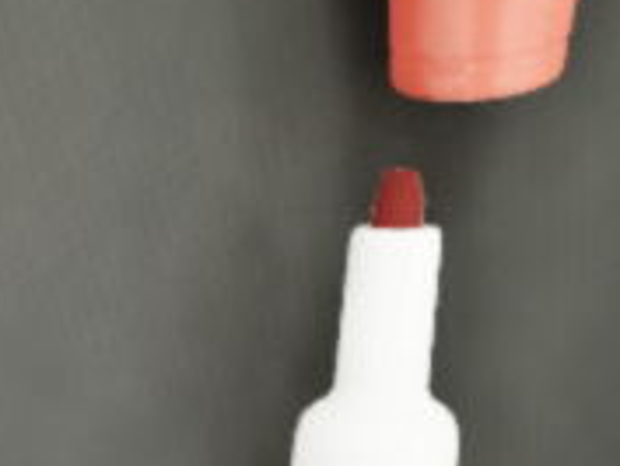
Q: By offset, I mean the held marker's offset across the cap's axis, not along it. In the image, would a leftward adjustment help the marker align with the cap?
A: No
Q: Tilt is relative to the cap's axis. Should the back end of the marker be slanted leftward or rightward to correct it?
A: It should be slanted rightward.
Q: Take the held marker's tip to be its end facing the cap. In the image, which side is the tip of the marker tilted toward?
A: Right
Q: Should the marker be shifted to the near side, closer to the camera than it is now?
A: No
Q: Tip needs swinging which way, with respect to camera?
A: Toward the camera.
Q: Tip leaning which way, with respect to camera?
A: Away from the camera.
